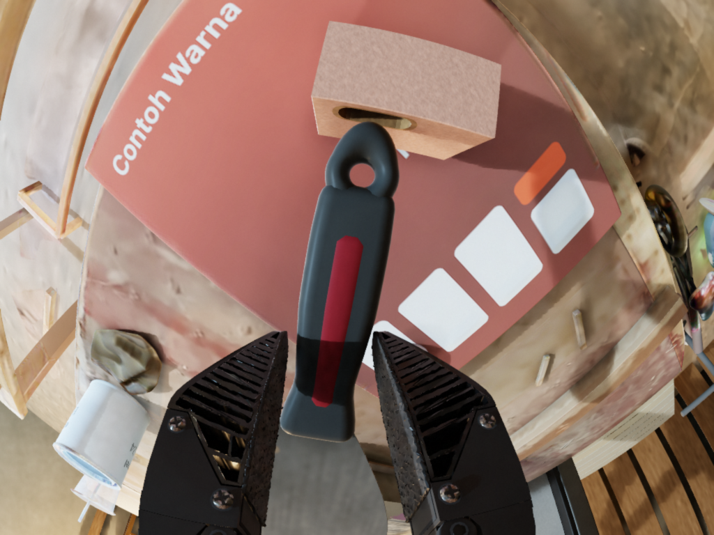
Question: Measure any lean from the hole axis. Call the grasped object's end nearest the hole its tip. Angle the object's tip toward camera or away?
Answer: toward
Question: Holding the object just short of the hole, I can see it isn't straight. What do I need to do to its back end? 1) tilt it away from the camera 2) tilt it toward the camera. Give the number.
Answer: 1
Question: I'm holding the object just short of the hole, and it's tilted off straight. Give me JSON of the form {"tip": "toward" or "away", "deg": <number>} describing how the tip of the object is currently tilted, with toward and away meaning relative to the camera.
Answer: {"tip": "away", "deg": 2.5}
